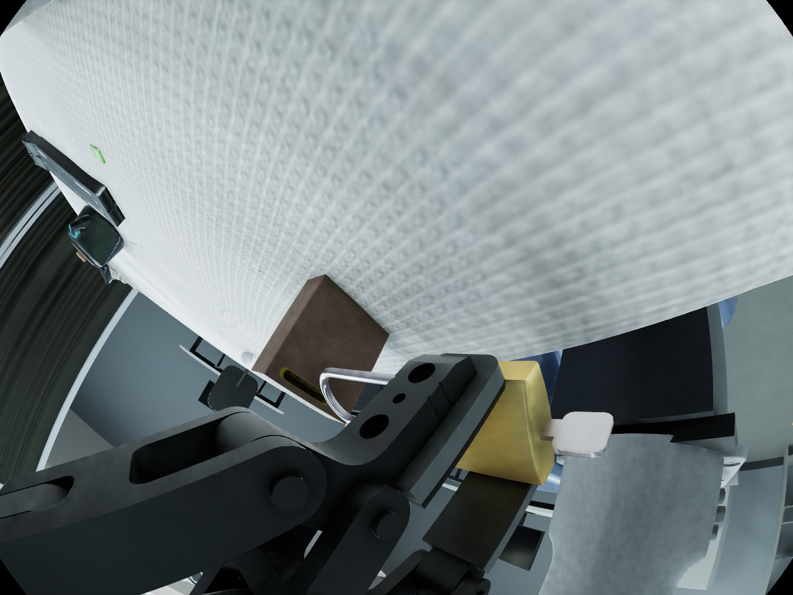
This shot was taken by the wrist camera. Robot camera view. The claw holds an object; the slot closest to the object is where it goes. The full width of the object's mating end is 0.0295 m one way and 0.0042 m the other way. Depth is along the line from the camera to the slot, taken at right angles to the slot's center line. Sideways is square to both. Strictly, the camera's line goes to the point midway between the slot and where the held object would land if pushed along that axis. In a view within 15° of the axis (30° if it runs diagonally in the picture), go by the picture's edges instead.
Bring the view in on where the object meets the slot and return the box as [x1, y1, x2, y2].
[230, 200, 530, 500]
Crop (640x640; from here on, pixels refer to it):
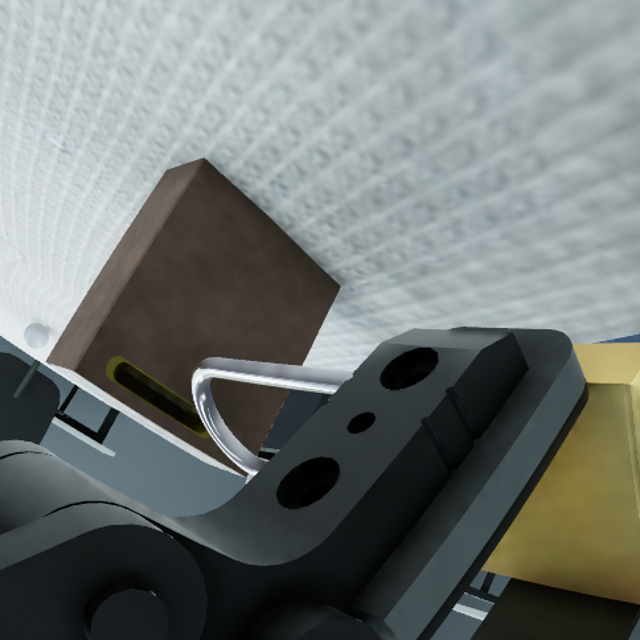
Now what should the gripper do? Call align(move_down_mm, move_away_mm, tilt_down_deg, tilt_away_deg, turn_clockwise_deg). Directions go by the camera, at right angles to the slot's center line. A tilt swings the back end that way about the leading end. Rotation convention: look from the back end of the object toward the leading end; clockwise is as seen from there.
align(-0.3, 0.0, 1, -1, -31)
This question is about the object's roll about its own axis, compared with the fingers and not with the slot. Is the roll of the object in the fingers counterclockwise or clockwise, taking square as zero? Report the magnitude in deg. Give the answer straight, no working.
11.3° clockwise
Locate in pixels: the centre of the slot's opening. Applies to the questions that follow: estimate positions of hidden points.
(163, 399)
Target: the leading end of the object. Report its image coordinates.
(203, 411)
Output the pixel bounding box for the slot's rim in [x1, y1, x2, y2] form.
[114, 362, 209, 433]
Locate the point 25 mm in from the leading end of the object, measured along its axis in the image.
(269, 427)
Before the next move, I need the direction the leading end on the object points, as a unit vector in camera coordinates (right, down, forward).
[-0.69, 0.11, 0.71]
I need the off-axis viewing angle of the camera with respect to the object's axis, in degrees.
32.3
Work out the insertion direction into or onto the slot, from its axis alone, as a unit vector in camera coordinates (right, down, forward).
[-0.67, 0.10, 0.73]
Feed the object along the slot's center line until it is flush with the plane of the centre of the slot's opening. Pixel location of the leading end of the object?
(163, 400)
